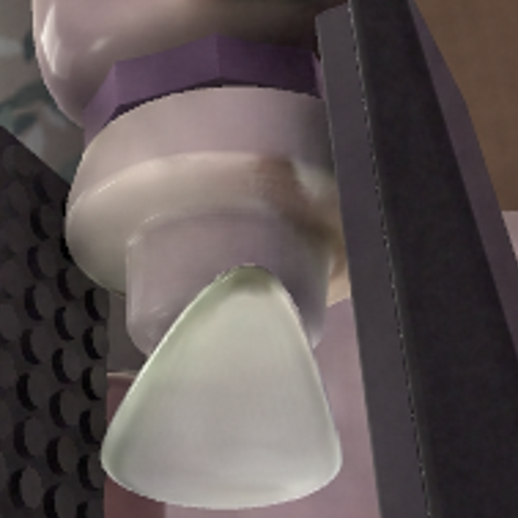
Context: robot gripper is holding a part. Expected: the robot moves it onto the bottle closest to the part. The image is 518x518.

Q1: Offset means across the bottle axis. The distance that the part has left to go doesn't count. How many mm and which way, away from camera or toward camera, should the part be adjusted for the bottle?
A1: 2.1 mm away from the camera.
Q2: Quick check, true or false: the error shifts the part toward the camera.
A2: True
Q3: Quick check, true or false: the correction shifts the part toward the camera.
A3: False
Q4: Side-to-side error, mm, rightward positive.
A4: 1.9 mm
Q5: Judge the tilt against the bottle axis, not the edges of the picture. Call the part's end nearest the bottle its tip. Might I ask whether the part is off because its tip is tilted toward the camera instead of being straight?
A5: No
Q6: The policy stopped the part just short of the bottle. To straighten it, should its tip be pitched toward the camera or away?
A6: Its tip should be pitched toward the camera.
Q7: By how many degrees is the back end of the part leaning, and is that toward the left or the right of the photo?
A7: 5°, toward the left.
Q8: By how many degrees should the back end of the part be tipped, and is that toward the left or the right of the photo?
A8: 5°, toward the right.
